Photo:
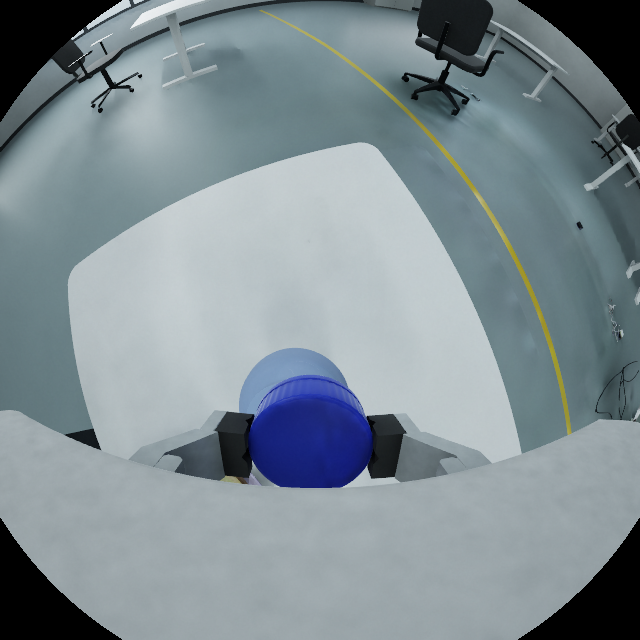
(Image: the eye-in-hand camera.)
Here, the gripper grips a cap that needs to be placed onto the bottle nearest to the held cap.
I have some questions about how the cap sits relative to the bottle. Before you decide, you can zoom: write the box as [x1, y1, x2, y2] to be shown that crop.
[180, 330, 420, 570]
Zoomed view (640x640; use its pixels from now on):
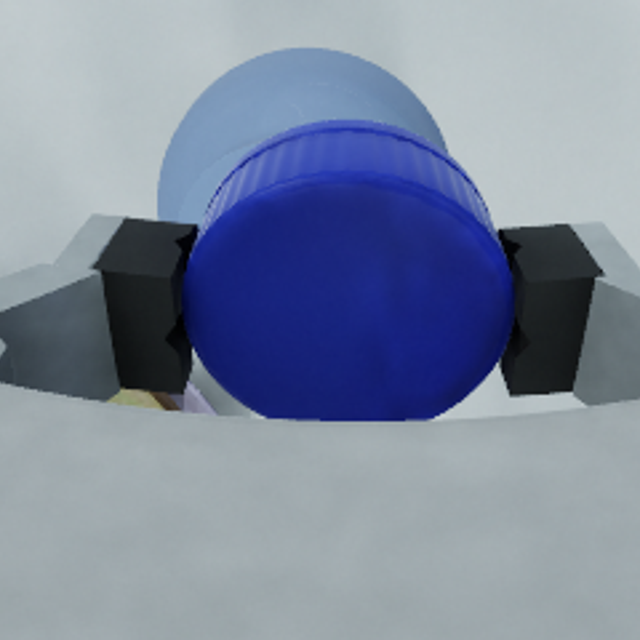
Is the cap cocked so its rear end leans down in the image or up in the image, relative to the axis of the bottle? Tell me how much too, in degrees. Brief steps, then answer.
Leading end at (347, 253)
10 mm back along its center line: (347, 290)
If it were straight, that would be at (348, 270)
The difference has a component of 21.0 px down in the image
At about 7.47 px/mm, that's 21.0 / 7.47 = 2.8 mm
Its rear end leans asin(2.8 / 10) = 16° that way, so its leading end points up in the image
=> down, 16 deg
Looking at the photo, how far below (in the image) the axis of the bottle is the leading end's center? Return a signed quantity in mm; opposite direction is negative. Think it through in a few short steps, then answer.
Leading end at (347, 253), bottle at (288, 252)
Gap along the axis ≈ 7.4 mm
Pushed straight on, it lands at (346, 242)
Its miss has a component of 10.5 px up in the image
Scale that way ≈ 6.38 px/mm
Offset = 10.5 / 6.38 = 1.6 mm
=> -1.6
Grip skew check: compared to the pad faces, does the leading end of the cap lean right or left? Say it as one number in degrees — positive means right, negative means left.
1
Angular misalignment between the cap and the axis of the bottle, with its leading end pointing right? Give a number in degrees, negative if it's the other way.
1
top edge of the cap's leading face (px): (347, 117)
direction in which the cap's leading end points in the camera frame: [-0.03, -0.10, 0.99]
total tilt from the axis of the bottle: 16 deg
